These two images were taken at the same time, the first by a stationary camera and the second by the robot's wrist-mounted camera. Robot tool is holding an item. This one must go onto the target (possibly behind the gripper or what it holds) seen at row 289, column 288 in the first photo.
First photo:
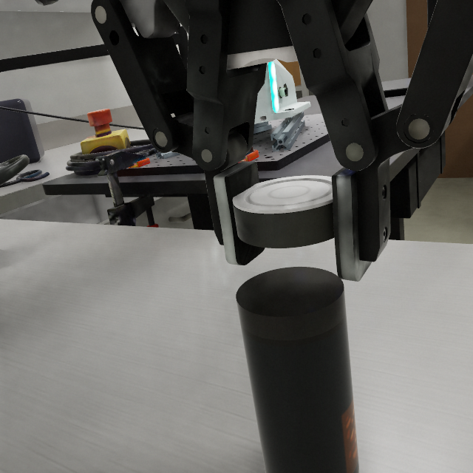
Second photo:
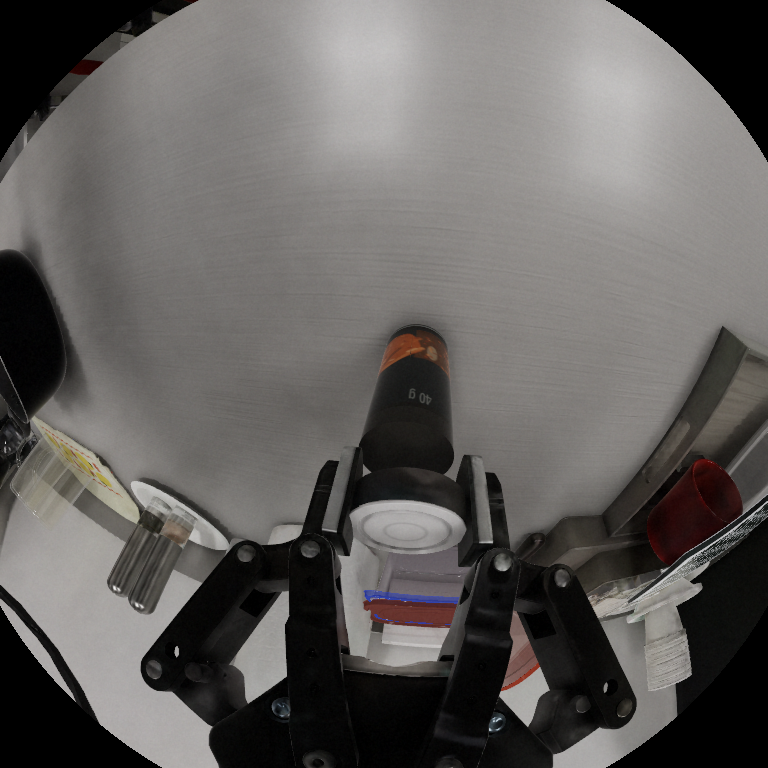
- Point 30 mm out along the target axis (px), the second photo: (398, 519)
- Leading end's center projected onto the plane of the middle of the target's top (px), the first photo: (300, 285)
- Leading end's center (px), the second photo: (408, 501)
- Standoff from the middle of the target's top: 24 mm
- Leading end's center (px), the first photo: (293, 225)
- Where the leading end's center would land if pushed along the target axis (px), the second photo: (413, 451)
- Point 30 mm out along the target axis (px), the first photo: (279, 213)
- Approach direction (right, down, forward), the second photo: [0.14, -0.59, 0.80]
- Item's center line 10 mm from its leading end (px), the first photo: (290, 199)
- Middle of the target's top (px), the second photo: (405, 456)
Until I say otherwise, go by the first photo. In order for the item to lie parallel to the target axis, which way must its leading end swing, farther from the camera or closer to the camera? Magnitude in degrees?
1 degree closer
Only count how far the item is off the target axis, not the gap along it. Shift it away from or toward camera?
Toward
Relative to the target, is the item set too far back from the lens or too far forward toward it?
Too far back from the lens, 2 mm.
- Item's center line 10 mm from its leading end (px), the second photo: (406, 525)
